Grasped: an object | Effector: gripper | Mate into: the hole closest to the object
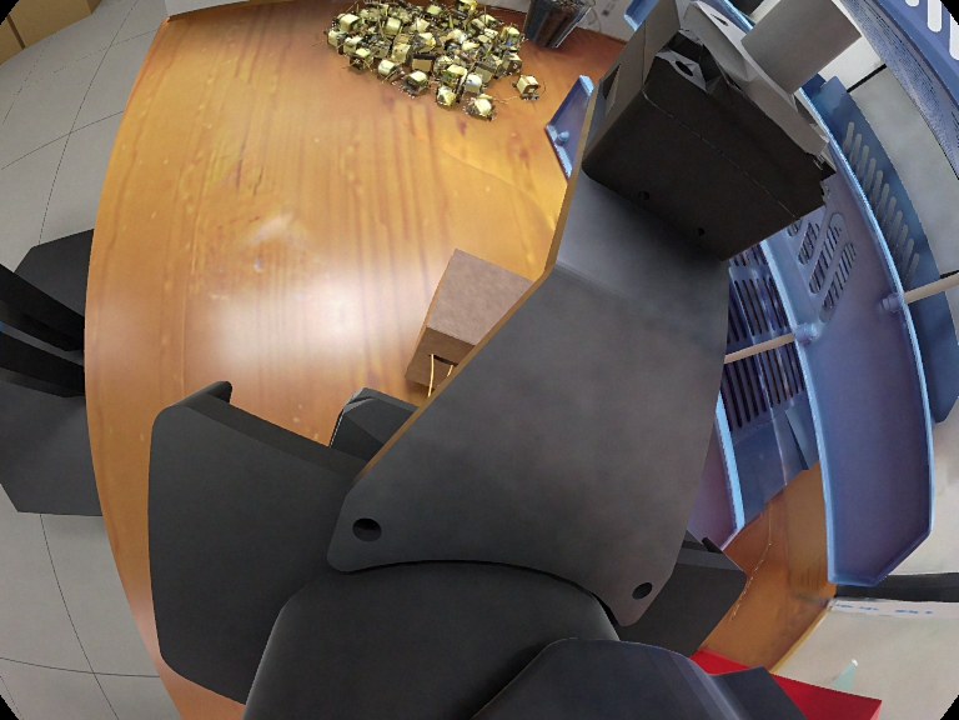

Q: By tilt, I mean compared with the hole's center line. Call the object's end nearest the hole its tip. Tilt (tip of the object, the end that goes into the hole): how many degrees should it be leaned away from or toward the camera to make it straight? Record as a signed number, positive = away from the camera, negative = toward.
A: -6°

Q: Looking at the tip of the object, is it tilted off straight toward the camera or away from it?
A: Away
